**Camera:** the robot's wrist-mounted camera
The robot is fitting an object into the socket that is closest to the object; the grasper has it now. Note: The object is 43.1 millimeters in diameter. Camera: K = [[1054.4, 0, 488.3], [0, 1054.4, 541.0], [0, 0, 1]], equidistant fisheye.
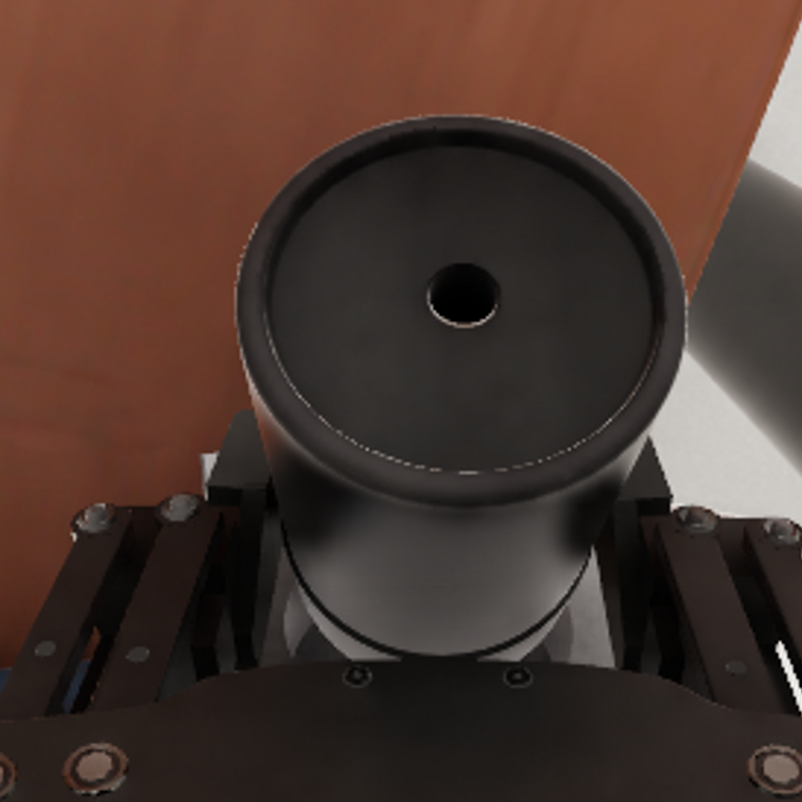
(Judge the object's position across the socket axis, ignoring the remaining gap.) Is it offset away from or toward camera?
Away
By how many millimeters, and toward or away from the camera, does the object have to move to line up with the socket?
7 mm toward the camera.
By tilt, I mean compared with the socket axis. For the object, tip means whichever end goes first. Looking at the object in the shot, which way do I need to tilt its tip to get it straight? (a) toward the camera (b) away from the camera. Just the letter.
a
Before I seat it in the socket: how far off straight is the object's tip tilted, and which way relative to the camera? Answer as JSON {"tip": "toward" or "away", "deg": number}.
{"tip": "away", "deg": 26}
